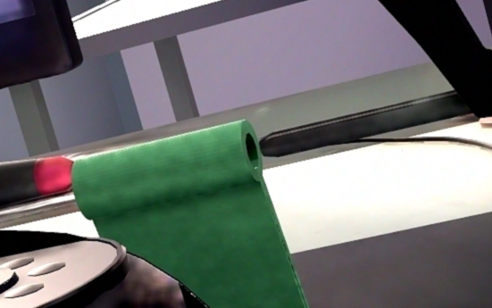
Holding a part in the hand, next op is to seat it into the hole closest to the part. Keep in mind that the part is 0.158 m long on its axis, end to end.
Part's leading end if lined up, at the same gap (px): (265, 147)
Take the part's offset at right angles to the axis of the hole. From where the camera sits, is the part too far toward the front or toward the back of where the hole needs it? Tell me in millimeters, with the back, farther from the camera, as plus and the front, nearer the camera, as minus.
-3.5 mm
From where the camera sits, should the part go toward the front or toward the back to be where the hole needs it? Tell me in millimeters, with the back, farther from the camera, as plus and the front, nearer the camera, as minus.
+3.5 mm
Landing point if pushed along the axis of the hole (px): (248, 150)
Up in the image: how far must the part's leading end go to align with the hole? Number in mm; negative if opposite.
-0.3
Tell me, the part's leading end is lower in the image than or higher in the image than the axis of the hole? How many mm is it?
0.3 mm higher
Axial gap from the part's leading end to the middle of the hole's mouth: 4.4 mm
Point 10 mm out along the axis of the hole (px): (281, 143)
